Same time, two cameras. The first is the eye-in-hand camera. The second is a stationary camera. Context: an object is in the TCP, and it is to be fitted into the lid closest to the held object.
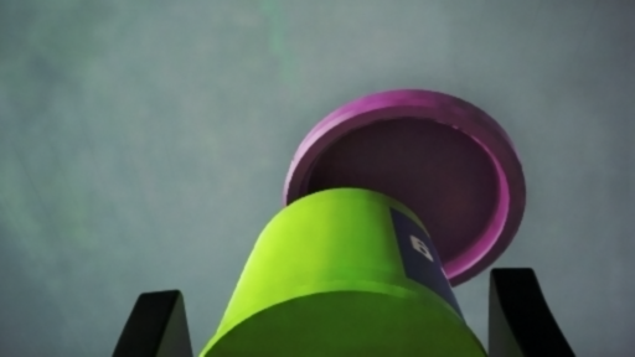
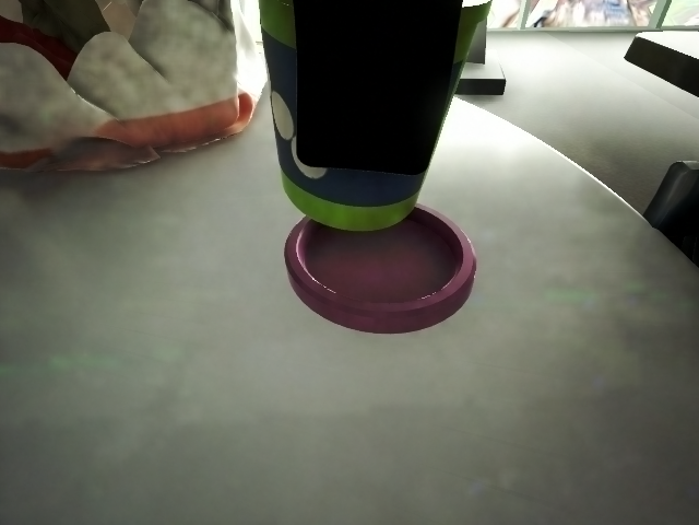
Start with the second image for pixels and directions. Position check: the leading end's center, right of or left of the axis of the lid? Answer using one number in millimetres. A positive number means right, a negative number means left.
-8
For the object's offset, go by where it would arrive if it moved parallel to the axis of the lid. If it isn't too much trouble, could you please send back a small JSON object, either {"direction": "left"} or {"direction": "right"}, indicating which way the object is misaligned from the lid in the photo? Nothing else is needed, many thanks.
{"direction": "left"}
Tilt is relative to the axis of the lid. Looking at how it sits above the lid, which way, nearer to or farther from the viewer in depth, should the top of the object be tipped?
Away from the viewer
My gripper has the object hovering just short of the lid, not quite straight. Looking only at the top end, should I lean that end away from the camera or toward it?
Away from the camera.
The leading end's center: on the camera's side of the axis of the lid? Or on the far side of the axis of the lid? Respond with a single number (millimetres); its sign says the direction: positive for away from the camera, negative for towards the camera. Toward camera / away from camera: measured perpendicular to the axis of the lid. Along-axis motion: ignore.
12
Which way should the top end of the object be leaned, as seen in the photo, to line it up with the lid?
Left
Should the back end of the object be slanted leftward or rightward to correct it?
It should be slanted leftward.
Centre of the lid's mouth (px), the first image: (400, 208)
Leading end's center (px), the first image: (341, 266)
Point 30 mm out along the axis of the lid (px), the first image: (399, 298)
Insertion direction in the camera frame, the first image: [0.11, -0.49, 0.87]
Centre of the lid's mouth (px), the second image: (378, 242)
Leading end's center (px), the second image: (349, 186)
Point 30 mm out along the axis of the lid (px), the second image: (383, 125)
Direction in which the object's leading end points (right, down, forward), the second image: [-0.10, 0.70, 0.71]
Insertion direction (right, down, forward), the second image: [0.02, 0.78, 0.62]
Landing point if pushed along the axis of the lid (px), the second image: (350, 217)
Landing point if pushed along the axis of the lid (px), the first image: (345, 240)
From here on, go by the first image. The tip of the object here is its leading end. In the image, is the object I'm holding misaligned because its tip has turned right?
No
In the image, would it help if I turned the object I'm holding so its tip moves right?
Yes
